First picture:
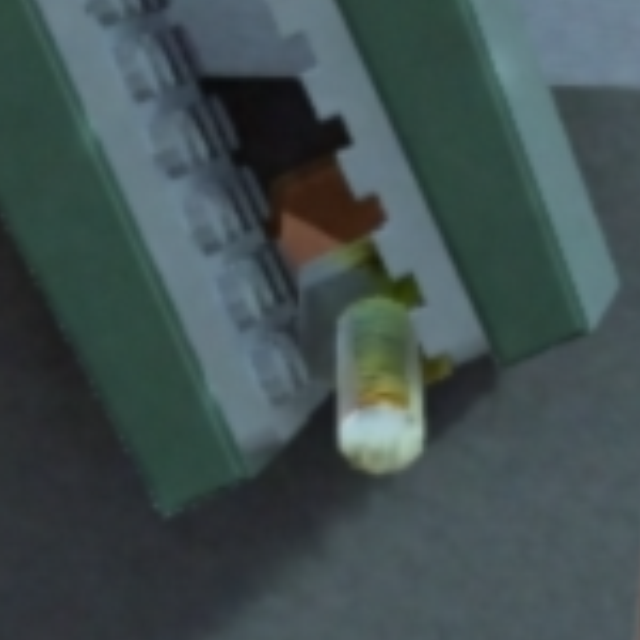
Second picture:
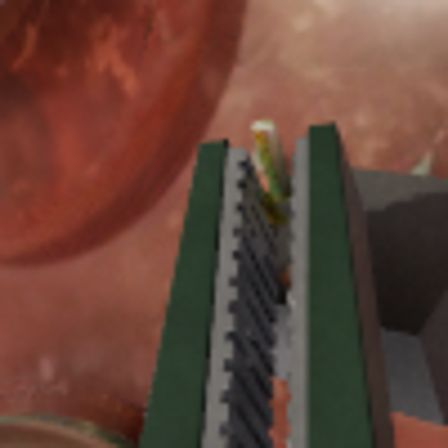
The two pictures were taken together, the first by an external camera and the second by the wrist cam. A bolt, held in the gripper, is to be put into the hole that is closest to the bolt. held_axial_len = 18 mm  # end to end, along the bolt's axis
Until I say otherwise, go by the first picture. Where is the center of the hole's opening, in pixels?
[367, 233]

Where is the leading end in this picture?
[374, 305]

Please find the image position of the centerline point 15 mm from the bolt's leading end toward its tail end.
[393, 415]

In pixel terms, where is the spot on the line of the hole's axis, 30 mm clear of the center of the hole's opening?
[412, 458]

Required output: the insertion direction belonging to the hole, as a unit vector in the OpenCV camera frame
[-0.02, -0.41, 0.91]

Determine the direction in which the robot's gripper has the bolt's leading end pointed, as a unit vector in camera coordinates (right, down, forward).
[-0.01, -0.39, 0.92]

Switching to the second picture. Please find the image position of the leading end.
[289, 212]

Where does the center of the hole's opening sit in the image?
[311, 272]

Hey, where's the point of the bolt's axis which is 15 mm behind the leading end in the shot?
[263, 138]

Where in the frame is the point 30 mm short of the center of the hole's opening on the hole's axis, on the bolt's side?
[263, 127]

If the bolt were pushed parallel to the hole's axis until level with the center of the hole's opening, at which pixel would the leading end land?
[310, 278]

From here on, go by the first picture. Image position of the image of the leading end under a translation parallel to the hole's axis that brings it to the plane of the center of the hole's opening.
[355, 206]

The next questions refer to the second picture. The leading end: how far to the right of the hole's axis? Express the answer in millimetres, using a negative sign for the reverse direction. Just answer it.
-0.5

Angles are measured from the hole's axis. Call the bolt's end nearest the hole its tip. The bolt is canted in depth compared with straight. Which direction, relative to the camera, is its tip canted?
Away from the camera

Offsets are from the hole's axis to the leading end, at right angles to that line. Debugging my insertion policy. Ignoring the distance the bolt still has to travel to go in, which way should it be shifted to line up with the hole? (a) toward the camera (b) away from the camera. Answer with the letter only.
b
